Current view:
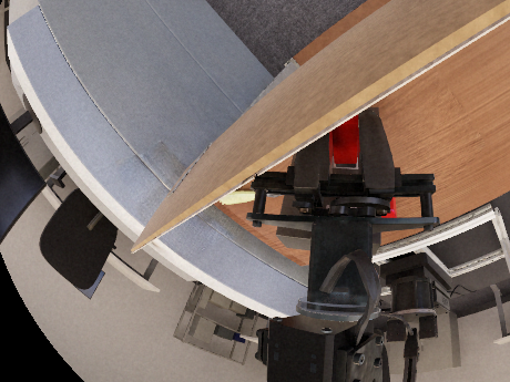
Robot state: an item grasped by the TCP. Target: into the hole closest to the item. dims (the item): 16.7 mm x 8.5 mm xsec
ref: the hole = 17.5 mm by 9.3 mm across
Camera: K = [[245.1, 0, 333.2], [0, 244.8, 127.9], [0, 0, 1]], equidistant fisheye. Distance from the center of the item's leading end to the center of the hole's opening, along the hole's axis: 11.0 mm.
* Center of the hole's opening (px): (345, 162)
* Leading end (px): (345, 159)
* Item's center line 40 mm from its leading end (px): (344, 126)
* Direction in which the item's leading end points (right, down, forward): [0.05, 0.60, 0.80]
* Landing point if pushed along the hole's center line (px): (345, 167)
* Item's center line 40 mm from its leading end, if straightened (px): (345, 122)

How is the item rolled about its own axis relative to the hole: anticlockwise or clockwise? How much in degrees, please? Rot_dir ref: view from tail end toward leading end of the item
Anticlockwise, 3°

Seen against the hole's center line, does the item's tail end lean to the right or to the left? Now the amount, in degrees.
Left, 1°

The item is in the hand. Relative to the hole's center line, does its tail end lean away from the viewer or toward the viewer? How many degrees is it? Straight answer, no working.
Toward, 5°

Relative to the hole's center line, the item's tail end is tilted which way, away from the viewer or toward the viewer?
Toward

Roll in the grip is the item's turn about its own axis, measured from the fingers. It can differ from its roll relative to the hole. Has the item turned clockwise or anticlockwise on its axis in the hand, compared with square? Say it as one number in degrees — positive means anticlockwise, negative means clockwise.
0

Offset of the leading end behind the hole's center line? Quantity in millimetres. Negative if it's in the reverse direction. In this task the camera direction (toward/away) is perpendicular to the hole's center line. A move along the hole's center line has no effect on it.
-4

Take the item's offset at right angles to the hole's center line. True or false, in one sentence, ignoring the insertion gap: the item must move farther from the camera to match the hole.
True, it must move farther from the camera.
